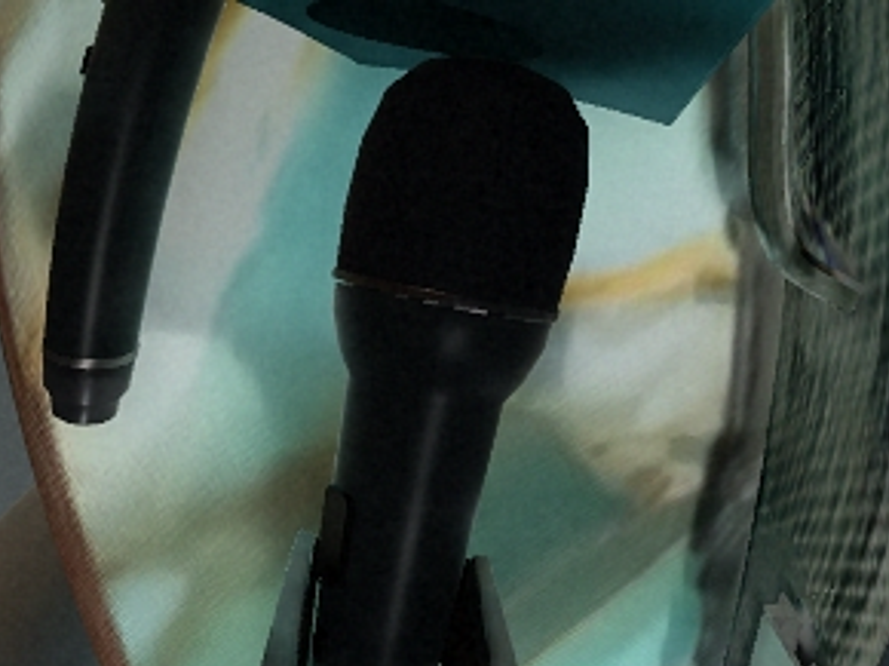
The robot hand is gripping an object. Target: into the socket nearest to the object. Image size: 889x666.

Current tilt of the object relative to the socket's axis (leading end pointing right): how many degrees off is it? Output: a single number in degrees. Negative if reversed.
0
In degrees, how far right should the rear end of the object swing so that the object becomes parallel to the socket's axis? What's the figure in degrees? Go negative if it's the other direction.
0
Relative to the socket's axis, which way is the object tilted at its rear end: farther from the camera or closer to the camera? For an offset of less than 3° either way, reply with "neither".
closer
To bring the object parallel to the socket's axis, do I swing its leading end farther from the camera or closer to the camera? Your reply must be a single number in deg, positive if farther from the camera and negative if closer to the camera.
-5
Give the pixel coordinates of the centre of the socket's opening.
[424, 29]
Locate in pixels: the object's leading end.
[498, 68]
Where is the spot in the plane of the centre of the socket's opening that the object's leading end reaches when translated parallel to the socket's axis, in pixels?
[503, 45]
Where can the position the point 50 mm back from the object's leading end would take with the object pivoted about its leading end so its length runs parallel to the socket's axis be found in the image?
[447, 285]
